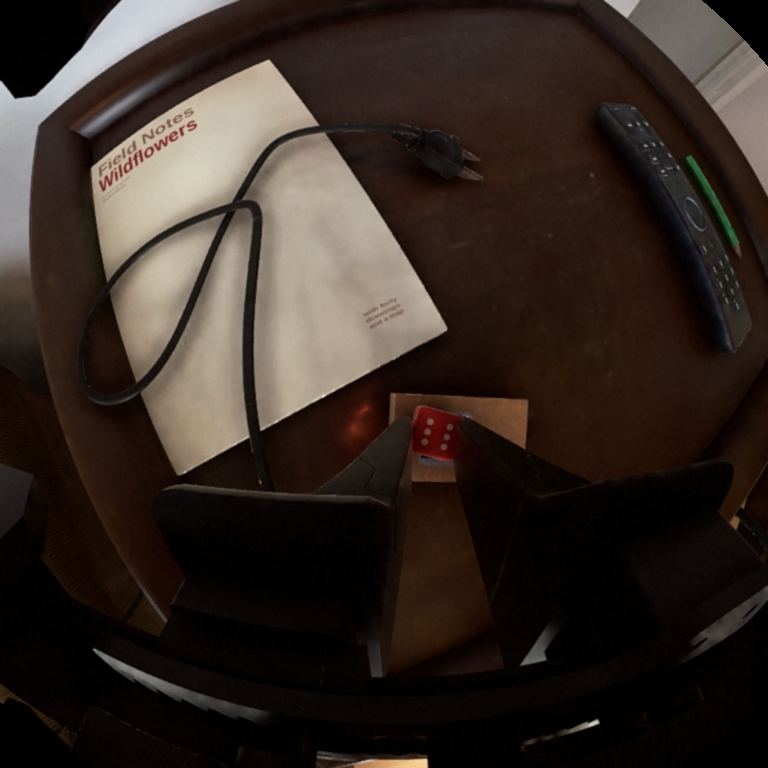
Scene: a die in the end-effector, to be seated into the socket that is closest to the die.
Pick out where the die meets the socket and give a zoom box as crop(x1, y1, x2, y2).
crop(340, 340, 490, 490)
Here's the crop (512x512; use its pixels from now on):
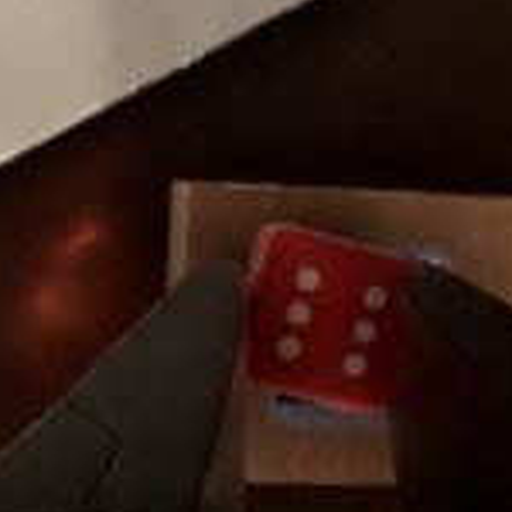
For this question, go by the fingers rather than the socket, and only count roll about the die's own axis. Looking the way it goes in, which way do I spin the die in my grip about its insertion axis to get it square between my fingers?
Counterclockwise
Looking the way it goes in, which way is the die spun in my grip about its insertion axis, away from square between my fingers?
Clockwise
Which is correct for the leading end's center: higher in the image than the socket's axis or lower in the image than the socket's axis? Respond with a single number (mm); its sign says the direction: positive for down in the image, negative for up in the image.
-3.1
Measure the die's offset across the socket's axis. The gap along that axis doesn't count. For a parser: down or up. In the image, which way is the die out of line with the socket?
up
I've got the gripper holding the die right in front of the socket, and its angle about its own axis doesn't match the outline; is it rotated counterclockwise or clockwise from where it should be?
It's rotated 13° clockwise from where it should be.
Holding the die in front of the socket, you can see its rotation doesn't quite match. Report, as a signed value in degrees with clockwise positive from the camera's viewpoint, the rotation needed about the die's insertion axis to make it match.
-13 degrees
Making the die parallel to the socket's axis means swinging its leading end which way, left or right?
left
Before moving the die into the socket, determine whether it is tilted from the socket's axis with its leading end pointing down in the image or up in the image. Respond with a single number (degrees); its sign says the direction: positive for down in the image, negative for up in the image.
1
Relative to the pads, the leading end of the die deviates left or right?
left
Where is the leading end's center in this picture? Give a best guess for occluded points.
[308, 309]
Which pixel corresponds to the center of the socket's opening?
[360, 338]
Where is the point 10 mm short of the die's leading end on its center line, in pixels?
[324, 318]
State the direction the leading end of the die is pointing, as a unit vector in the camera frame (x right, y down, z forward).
[-0.01, 0.05, 1.00]
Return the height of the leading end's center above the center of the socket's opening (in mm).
1.3 mm
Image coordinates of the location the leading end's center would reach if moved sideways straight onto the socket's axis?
[363, 339]
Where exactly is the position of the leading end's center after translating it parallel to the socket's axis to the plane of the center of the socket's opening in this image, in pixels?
[306, 308]
